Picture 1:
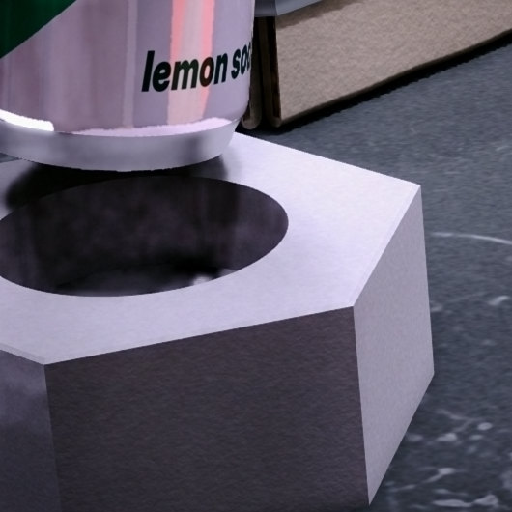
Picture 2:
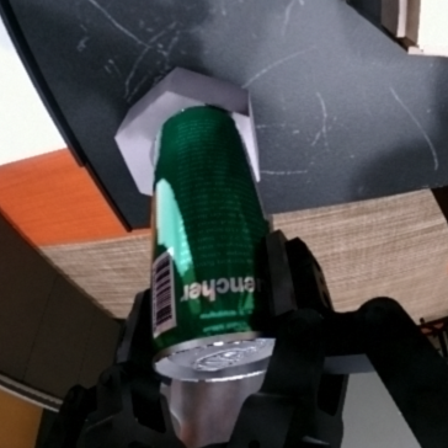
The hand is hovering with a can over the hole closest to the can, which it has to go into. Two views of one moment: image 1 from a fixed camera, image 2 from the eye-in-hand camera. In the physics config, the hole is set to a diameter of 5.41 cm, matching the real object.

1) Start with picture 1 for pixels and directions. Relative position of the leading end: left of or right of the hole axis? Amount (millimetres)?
Left, 4.1 mm
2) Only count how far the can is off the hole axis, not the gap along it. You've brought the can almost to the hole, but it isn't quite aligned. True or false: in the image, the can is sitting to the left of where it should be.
True
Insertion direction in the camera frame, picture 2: [0.05, -0.64, 0.76]
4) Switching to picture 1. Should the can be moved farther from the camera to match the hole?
No
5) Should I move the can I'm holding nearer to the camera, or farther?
I should move it nearer.
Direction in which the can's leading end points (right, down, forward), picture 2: [-0.13, -0.64, 0.76]
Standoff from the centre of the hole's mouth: 8.8 mm
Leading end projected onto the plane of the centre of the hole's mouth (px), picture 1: (106, 182)
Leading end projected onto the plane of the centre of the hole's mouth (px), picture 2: (200, 130)
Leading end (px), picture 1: (101, 138)
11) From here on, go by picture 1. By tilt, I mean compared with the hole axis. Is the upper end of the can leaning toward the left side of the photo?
No
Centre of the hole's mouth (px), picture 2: (188, 159)
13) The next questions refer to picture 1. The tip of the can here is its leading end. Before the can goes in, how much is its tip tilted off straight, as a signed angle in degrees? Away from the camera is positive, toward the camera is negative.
-5.5°
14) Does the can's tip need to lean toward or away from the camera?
It needs to lean away from the camera.
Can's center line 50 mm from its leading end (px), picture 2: (205, 196)
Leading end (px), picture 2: (198, 138)
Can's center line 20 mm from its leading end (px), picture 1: (106, 30)
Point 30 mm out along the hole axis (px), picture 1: (118, 74)
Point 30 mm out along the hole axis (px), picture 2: (181, 190)
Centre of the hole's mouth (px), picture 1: (135, 233)
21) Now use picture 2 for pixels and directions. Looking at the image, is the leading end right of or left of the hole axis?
Right
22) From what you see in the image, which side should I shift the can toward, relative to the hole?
The left
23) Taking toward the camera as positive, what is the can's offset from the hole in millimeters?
25.8 mm
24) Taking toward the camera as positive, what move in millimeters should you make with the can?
-25.8 mm
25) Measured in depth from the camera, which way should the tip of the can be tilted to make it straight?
Toward the camera
